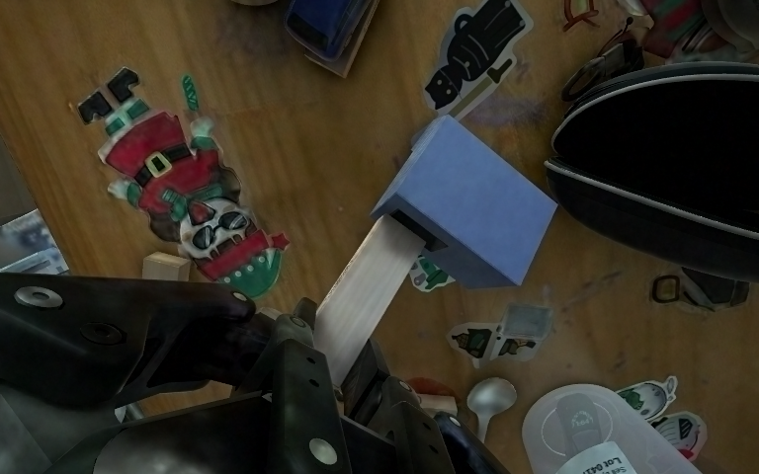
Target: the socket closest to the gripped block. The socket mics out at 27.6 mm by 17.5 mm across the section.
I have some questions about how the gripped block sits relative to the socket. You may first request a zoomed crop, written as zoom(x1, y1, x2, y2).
zoom(290, 180, 500, 390)
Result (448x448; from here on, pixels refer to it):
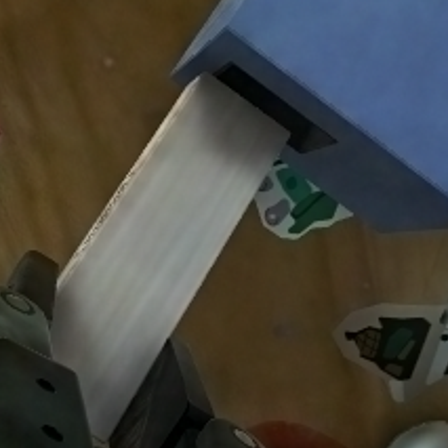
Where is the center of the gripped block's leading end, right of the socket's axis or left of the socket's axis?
Left
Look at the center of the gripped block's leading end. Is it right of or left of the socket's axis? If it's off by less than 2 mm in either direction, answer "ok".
Left
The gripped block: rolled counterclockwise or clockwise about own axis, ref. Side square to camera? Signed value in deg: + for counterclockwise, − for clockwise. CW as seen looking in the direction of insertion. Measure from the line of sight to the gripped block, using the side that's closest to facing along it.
-10
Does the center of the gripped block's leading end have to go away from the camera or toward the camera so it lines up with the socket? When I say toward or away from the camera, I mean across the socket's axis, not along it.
Toward
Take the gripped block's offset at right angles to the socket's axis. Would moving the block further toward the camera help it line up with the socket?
Yes
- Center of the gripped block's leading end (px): (238, 107)
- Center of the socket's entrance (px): (268, 110)
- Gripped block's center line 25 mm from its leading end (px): (182, 196)
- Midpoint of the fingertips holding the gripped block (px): (85, 340)
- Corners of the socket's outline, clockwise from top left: (206, 83), (233, 64), (333, 139), (298, 151)
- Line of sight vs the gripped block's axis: 69°
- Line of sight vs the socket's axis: 67°
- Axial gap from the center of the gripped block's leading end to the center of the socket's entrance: 1.3 mm
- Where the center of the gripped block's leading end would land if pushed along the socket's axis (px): (241, 103)
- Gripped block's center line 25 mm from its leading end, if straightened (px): (182, 196)
